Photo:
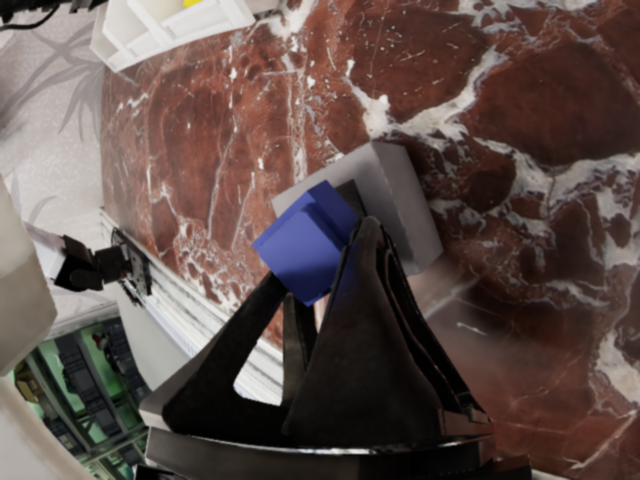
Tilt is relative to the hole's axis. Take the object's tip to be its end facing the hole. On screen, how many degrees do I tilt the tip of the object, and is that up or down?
14°, down

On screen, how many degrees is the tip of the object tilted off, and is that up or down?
14°, up

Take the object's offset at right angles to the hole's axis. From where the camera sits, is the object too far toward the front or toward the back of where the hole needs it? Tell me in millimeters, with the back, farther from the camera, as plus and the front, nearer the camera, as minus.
-3 mm

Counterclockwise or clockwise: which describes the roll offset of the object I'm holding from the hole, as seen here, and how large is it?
Counterclockwise, 15°.

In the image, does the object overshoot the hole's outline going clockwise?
No.

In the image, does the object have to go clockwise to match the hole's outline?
Yes.

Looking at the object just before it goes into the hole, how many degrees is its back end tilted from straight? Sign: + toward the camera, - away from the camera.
+14°

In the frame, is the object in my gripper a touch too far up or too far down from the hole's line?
up
